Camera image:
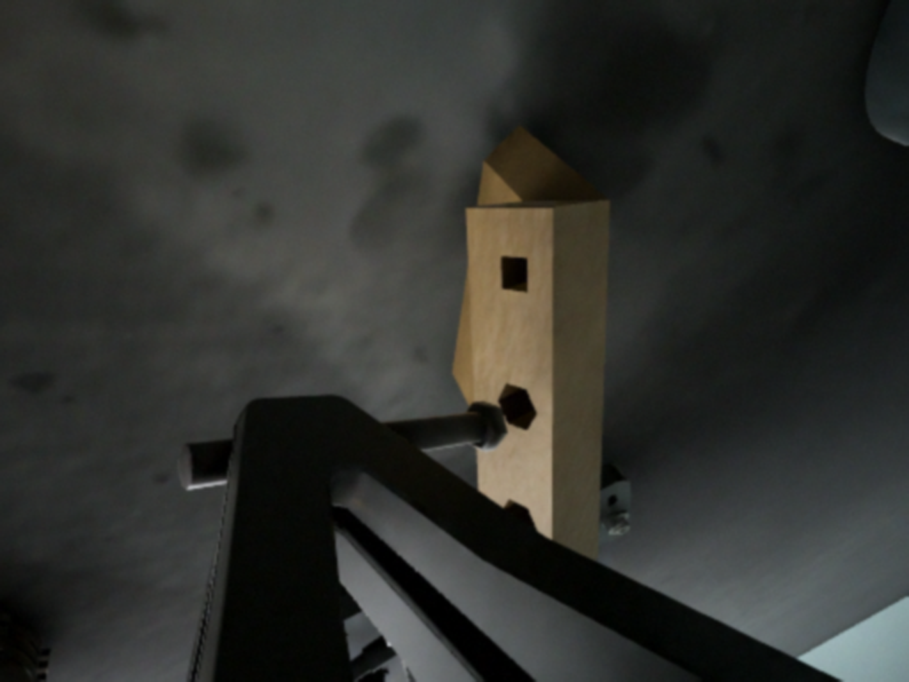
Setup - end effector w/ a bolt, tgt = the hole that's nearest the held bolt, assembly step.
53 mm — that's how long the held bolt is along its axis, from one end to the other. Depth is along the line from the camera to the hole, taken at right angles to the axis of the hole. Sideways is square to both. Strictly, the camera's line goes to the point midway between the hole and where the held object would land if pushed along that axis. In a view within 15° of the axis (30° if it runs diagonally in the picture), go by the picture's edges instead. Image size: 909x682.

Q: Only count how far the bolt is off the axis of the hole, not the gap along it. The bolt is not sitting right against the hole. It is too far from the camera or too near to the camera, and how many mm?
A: Too near to the camera, by 4 mm.
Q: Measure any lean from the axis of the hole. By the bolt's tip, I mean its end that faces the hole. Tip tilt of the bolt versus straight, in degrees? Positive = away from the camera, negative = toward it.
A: +6.7°
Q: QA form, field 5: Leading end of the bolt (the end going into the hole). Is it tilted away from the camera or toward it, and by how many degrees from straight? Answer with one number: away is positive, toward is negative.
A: 6.7°
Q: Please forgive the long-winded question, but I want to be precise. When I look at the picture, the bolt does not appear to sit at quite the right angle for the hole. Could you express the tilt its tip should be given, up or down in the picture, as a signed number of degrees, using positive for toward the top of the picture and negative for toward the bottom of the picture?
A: +13.2°
